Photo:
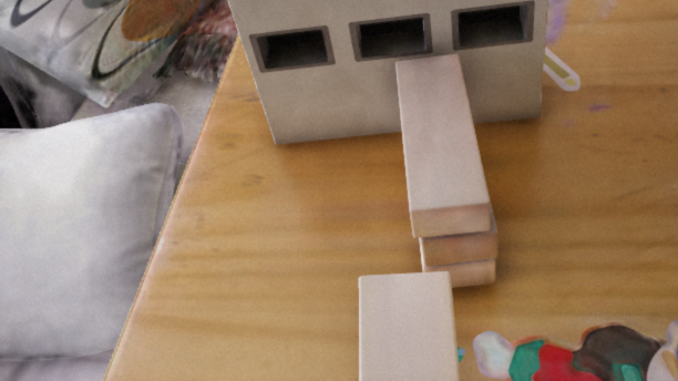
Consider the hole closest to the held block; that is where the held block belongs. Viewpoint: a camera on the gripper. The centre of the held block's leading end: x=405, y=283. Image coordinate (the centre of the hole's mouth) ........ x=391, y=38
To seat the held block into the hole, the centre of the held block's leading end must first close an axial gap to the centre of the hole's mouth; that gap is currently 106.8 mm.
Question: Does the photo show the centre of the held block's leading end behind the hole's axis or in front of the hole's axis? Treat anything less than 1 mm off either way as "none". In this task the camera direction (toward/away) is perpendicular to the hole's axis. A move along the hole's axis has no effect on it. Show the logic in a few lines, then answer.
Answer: Leading end at x=405, y=283, hole at x=391, y=38
Gap along the axis ≈ 106.8 mm
Pushed straight in, it lands at x=391, y=51
Its miss has a component of 13.3 px away from the viewer
Scale that way ≈ 2.09 px/mm
Offset = 13.3 / 2.09 = 6.4 mm
Answer: Behind
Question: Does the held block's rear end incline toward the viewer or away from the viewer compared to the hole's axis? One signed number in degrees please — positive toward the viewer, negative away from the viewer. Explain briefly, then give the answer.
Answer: Leading end at x=405, y=283
20 mm back along its center line: x=408, y=355
If it were straight, that would be at x=409, y=350
The difference has a component of 6.7 px away from the viewer
At about 1.88 px/mm, that's 6.7 / 1.88 = 3.6 mm
Its rear end leans asin(3.6 / 20) = 10° that way, so its leading end points toward the viewer
Answer: -10
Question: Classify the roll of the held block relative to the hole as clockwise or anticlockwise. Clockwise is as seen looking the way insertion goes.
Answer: Clockwise
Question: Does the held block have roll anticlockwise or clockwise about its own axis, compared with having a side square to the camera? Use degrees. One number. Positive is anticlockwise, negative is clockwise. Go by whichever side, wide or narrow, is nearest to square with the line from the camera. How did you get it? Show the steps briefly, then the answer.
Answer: Across its leading end, its midline runs from x=361, y=285 to x=449, y=280
Square to the camera, that would run from x=361, y=284 to x=449, y=281
So it's rolled about 2° anticlockwise
Answer: 2
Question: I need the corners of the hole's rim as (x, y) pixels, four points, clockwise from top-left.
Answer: x=355, y=25, x=423, y=17, x=426, y=50, x=361, y=58
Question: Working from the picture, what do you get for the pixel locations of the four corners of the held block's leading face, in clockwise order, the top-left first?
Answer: x=358, y=274, x=450, y=270, x=449, y=291, x=363, y=295
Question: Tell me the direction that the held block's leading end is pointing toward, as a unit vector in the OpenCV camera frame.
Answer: [-0.01, -0.82, 0.58]
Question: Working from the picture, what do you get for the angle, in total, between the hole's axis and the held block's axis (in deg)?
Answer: 10 degrees
